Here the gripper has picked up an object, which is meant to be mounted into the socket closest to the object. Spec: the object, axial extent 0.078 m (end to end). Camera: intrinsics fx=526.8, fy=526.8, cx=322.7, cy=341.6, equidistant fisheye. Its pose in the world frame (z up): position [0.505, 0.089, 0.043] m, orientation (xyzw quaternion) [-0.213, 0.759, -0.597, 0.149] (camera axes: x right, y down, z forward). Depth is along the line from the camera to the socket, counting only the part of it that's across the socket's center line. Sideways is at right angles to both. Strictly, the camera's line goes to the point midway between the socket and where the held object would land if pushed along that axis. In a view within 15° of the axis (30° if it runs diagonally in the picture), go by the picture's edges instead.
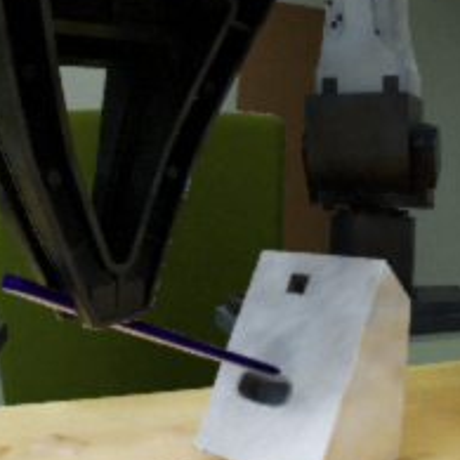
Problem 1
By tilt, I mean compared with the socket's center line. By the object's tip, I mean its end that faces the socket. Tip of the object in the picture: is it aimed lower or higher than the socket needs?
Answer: higher
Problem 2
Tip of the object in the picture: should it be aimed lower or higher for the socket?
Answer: lower
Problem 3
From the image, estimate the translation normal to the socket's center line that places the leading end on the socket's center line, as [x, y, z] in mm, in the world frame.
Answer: [1.2, 2.6, -4.2]
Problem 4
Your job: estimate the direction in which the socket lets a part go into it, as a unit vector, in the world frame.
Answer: [0.00, -0.85, -0.53]
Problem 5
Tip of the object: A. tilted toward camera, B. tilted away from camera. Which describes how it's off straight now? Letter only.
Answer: A
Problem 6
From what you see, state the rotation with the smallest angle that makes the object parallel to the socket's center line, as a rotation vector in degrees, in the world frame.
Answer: [7, -5, 7]
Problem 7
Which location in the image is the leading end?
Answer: (271, 371)
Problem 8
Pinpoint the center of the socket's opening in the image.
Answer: (262, 387)
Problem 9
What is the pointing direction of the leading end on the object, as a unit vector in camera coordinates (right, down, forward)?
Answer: [0.57, 0.25, 0.78]
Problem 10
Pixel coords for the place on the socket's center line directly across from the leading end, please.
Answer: (262, 387)
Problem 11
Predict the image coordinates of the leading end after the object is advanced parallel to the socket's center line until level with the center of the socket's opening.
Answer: (271, 371)
